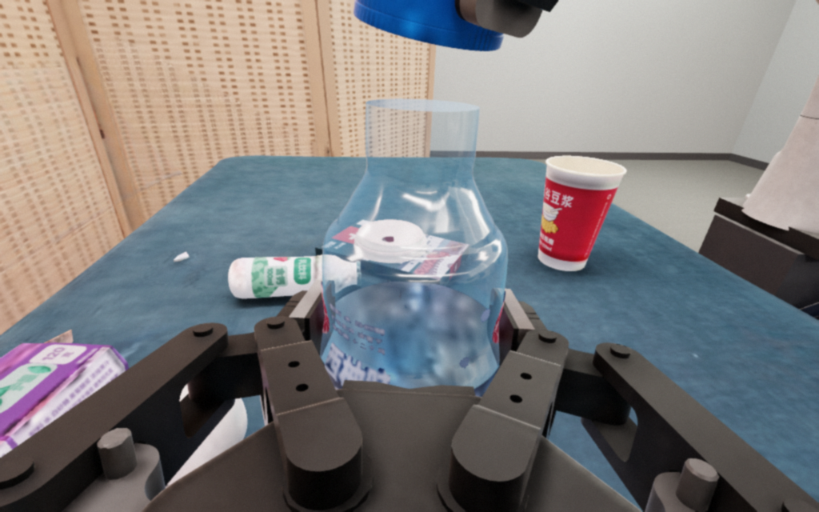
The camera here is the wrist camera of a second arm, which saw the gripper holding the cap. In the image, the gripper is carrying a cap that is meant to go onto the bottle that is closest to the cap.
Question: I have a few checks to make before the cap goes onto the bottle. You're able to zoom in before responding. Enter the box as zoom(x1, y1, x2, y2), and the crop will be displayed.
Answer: zoom(300, 0, 540, 240)
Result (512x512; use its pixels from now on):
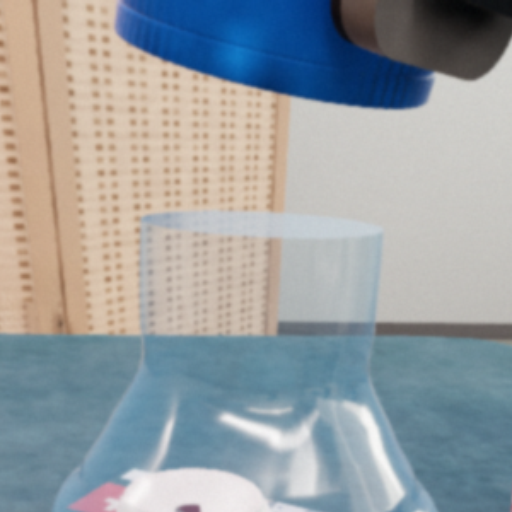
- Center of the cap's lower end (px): [273, 62]
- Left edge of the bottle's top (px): [140, 216]
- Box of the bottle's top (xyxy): [140, 209, 384, 238]
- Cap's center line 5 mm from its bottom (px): [282, 17]
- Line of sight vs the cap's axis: 82°
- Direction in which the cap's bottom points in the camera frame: [-0.19, 0.76, 0.62]
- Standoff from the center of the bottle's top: 19.0 mm
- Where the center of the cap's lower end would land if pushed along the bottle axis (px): [265, 221]
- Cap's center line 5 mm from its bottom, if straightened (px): [276, 16]

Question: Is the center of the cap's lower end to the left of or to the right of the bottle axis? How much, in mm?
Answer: Right, 0.5 mm

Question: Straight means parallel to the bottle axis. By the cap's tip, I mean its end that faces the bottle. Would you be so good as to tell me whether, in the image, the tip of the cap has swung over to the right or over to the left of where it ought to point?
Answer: It has swung 9° over to the left.

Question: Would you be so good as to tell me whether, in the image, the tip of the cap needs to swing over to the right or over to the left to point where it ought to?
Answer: It needs to swing 9° over to the right.

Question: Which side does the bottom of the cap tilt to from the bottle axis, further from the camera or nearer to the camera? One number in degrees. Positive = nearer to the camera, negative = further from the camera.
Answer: -11
